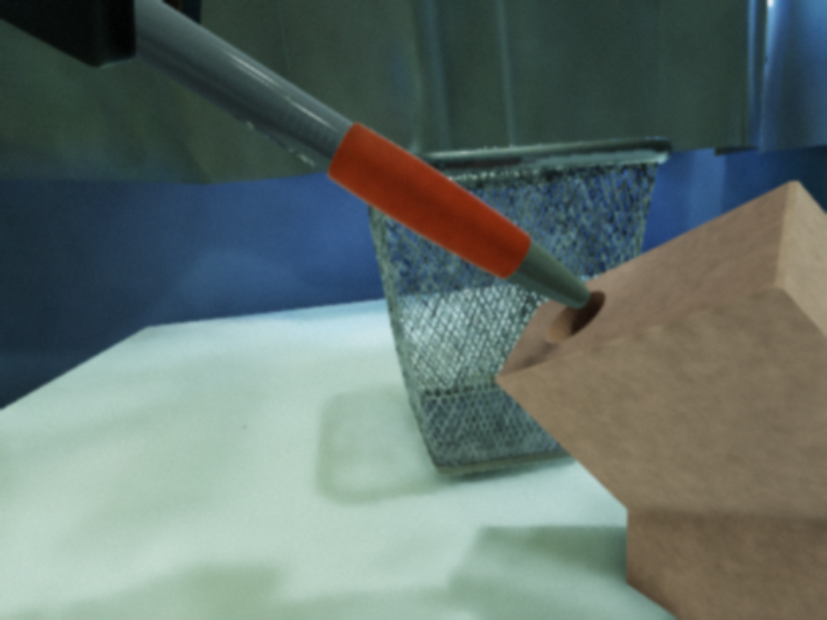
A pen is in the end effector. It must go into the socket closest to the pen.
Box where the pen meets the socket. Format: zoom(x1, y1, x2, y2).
zoom(440, 150, 710, 420)
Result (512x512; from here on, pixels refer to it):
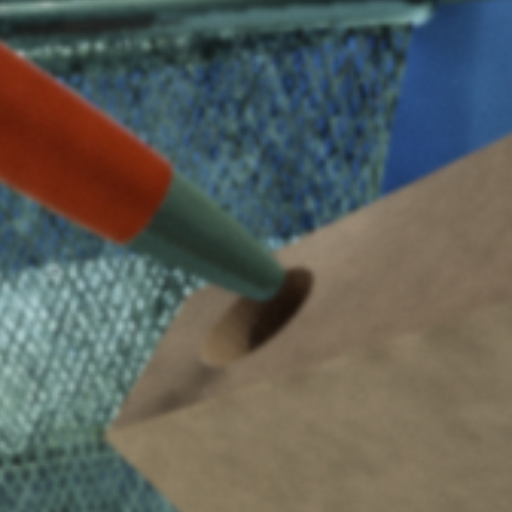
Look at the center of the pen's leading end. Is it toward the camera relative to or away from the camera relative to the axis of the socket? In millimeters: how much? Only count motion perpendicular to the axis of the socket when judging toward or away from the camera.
toward, 1 mm
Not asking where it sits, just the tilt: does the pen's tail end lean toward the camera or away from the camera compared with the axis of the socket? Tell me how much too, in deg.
toward, 8°
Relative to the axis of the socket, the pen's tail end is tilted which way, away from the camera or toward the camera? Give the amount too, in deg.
toward, 8°
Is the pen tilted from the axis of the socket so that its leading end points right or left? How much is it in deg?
right, 13°
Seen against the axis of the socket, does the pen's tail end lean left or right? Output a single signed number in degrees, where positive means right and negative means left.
-13
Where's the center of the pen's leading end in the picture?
(272, 284)
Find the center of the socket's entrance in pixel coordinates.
(254, 316)
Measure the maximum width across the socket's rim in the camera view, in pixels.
141 px
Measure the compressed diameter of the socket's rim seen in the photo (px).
51 px
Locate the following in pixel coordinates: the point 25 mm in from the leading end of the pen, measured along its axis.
(79, 163)
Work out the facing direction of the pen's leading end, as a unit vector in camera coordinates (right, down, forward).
[0.86, 0.48, 0.18]
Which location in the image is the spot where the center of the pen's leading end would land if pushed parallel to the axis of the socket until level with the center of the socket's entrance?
(284, 297)
